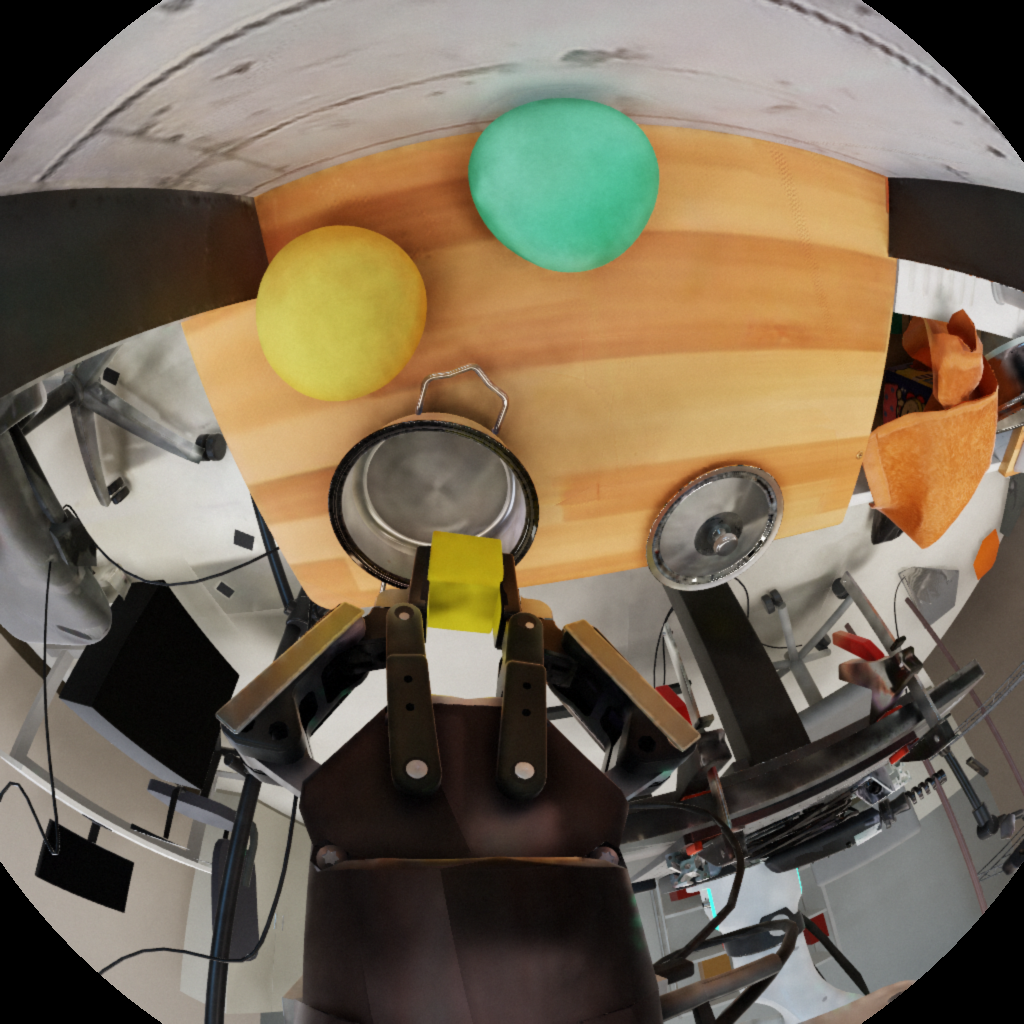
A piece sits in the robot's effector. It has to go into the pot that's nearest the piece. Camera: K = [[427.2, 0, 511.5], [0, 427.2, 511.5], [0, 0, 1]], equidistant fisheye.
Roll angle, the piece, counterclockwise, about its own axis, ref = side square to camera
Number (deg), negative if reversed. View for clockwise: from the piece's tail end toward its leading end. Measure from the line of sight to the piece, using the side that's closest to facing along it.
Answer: -7
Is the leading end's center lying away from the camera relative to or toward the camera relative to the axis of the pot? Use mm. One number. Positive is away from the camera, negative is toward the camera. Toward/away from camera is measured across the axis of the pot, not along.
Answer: 5.6
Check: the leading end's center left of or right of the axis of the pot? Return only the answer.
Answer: right
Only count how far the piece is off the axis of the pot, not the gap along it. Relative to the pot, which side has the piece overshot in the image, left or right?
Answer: Right
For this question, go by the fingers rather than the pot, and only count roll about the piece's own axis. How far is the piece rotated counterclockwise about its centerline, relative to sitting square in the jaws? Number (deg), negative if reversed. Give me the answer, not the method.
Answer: -3
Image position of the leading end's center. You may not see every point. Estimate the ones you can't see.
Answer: (462, 559)
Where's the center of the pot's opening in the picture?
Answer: (431, 520)
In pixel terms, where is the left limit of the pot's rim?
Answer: (331, 511)
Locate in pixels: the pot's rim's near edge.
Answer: (439, 425)
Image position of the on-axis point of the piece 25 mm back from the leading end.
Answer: (461, 601)
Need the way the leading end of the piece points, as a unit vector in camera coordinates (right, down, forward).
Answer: [-0.07, -0.59, 0.80]
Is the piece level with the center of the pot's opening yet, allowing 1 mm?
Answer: no
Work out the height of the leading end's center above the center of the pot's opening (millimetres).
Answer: 18.8 mm
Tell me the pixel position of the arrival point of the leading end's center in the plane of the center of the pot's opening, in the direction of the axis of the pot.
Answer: (463, 532)
